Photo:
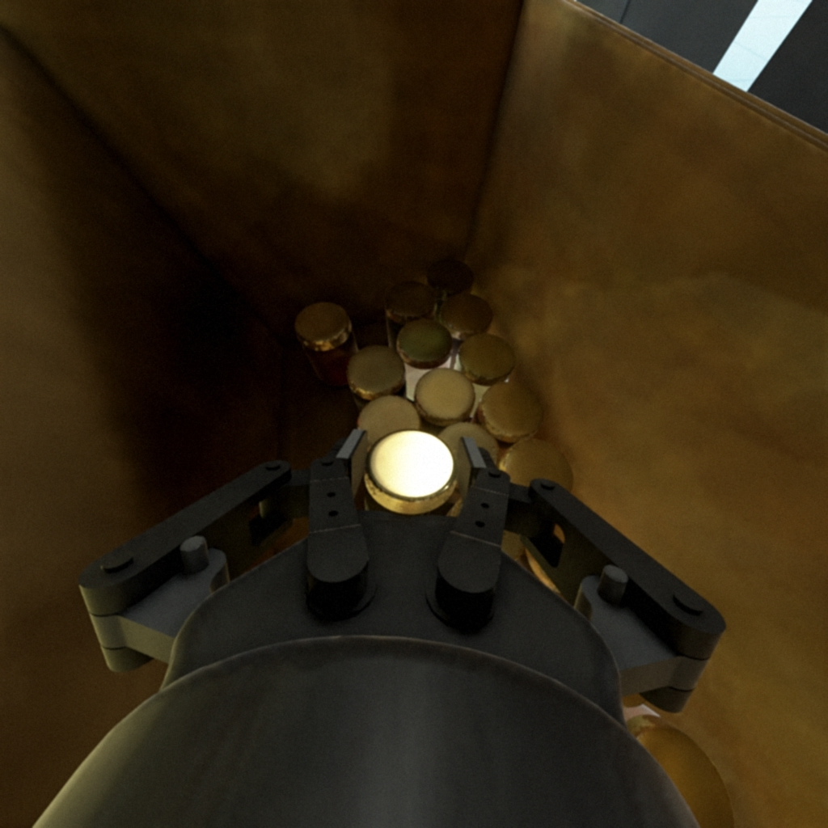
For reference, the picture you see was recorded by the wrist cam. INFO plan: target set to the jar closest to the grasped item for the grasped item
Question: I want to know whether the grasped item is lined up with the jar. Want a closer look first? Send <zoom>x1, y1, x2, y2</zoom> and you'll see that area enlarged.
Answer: <zoom>310, 410, 500, 600</zoom>
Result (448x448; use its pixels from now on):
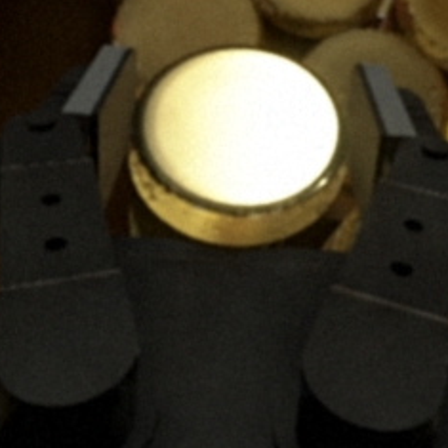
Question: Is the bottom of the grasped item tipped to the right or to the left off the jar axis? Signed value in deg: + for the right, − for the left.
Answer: -3
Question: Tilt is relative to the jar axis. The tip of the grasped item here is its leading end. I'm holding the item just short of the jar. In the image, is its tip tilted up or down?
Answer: Down
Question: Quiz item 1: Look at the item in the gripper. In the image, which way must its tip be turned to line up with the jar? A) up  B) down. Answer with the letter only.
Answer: A
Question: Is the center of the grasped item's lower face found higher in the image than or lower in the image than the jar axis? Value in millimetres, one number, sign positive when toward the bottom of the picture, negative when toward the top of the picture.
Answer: -3.0
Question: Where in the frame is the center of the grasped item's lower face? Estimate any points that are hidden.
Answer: (238, 147)
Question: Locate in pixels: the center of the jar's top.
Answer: (206, 196)
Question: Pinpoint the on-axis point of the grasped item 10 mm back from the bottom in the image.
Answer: (239, 121)
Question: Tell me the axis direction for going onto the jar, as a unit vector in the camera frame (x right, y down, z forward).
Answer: [0.00, 0.44, 0.90]
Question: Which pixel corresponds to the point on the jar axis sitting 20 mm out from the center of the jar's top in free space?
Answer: (202, 181)
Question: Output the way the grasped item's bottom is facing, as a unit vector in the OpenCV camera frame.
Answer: [-0.05, 0.73, 0.68]
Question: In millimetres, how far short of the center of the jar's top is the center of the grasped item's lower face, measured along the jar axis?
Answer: Can't tell exactly from nearly end-on: roughly 26 to 48 mm. A side view would help.
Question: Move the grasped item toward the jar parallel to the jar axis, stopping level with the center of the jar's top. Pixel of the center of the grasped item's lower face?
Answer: (239, 185)
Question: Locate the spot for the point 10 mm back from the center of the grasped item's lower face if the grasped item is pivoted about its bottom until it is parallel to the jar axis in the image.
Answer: (237, 135)
